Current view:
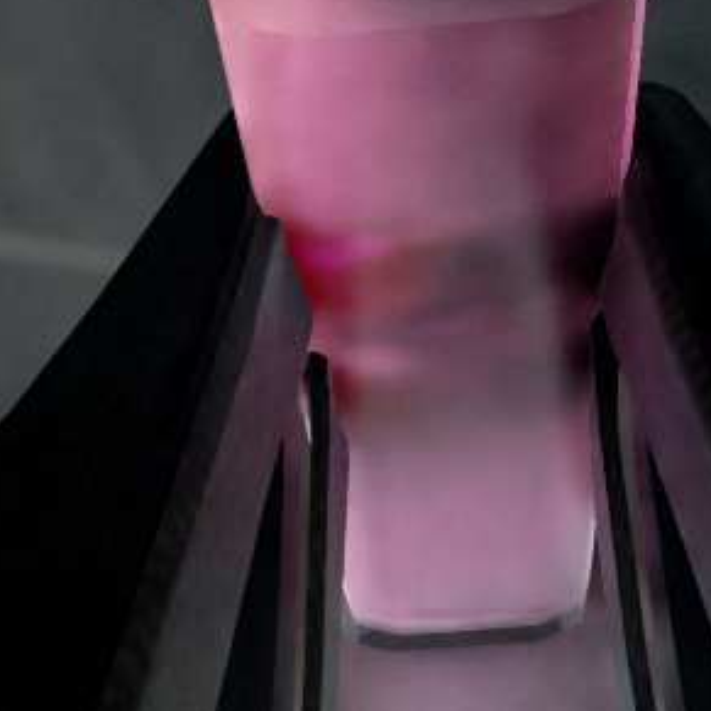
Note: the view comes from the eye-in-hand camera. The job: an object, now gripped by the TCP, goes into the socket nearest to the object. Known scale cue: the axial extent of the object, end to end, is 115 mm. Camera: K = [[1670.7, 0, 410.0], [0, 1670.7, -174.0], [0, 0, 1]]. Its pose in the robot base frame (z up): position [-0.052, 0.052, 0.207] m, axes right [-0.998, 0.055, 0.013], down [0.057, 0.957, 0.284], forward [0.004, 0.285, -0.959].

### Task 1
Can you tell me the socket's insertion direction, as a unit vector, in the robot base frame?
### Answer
[0.01, 0.89, -0.46]
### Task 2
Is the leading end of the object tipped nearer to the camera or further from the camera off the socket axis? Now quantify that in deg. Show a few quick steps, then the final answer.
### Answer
If it were straight, the object would be seen about 22° from end-on
It's seen about 18° from end-on
Its tail end leans 22 - 18 = 4° nearer to the camera, so its leading end points further from the camera
Answer: 4 degrees further
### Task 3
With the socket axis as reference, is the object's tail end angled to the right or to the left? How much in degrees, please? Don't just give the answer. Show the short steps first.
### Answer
Leading end at (465, 562)
50 mm back along its center line: (445, 281)
If it were straight, that would be at (456, 232)
The difference has a component of 12.1 px to the left
At about 16.31 px/mm, that's 12.1 / 16.31 = 0.7 mm
Its tail end leans asin(0.7 / 50) = 1° that way, so its leading end points to the right
Answer: 1 degree left
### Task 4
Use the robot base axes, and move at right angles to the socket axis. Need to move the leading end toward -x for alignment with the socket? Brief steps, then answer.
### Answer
Move to the right ≈ -0.6 mm, along [-1.00, 0.02, 0.02]
Move further from the camera ≈ 0.0 mm, along [-0.03, -0.46, -0.89]
x: -0.6 × -1.0 + 0.0 × -0.03 = 0.6 mm
Answer: no
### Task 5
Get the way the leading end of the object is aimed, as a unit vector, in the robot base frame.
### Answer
[-0.01, 0.85, -0.52]
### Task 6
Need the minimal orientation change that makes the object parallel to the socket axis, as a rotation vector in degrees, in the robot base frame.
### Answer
[4, 0, -1]
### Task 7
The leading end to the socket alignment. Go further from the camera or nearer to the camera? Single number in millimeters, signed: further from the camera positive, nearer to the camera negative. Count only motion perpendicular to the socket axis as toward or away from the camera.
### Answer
0.0
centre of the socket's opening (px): (458, 567)
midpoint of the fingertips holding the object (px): (442, 184)
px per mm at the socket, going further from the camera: 12.2
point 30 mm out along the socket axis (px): (452, 394)
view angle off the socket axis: 22 degrees
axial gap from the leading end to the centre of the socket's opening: 1.1 mm
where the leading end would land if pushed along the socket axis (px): (465, 567)
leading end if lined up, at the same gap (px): (458, 562)
